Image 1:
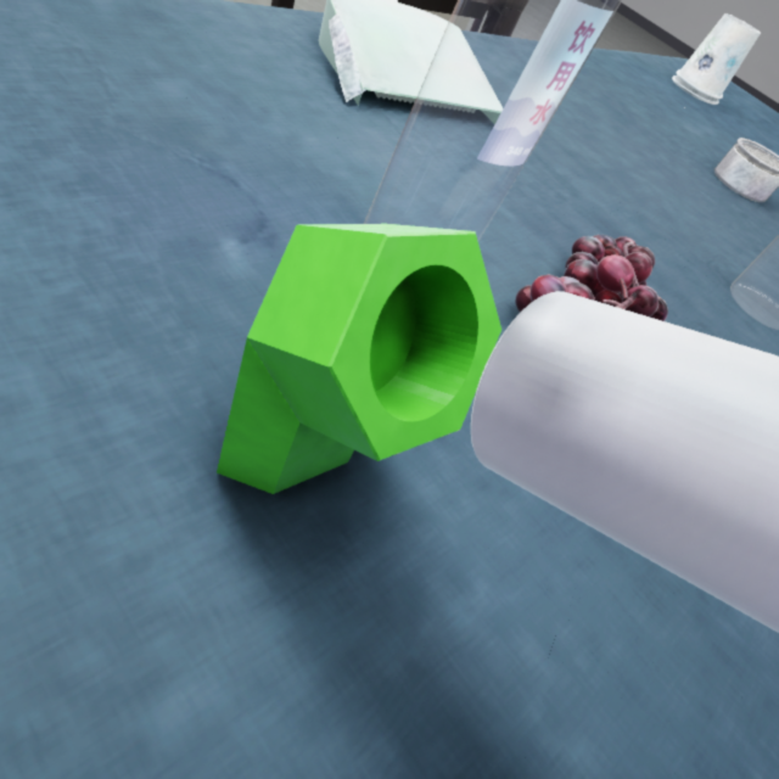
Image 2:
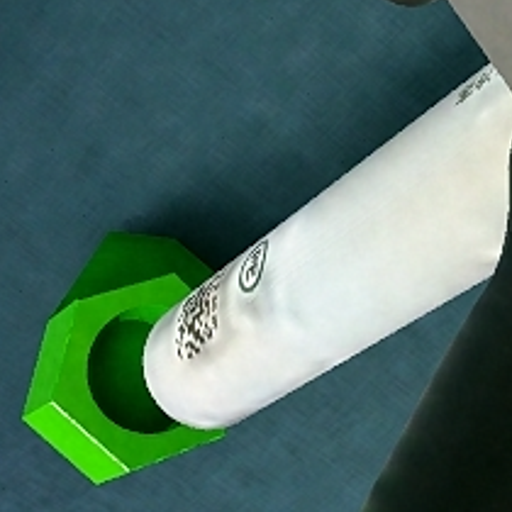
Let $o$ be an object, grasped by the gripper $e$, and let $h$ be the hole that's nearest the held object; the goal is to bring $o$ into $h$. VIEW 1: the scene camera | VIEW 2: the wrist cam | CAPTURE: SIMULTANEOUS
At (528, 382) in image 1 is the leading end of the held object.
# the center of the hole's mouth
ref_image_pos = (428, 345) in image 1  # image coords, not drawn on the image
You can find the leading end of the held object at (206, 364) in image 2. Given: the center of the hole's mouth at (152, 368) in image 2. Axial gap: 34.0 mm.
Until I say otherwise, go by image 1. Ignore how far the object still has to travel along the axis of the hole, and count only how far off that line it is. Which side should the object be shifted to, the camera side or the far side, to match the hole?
The far side, 6.6 mm.
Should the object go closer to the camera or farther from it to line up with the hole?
Farther
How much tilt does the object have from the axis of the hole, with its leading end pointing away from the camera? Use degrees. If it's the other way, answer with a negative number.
-3
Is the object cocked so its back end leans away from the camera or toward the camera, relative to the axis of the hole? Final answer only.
Away
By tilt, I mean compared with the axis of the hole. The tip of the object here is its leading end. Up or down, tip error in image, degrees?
Up 7°
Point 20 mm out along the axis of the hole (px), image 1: (493, 363)
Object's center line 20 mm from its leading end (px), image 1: (620, 422)
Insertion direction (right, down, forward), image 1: [-0.69, -0.25, 0.68]
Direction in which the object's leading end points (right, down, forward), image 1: [-0.70, -0.37, 0.62]
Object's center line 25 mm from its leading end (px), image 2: (243, 339)
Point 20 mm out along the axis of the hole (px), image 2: (173, 356)
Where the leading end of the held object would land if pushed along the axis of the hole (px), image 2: (168, 383)
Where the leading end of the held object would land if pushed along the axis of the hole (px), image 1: (409, 348)
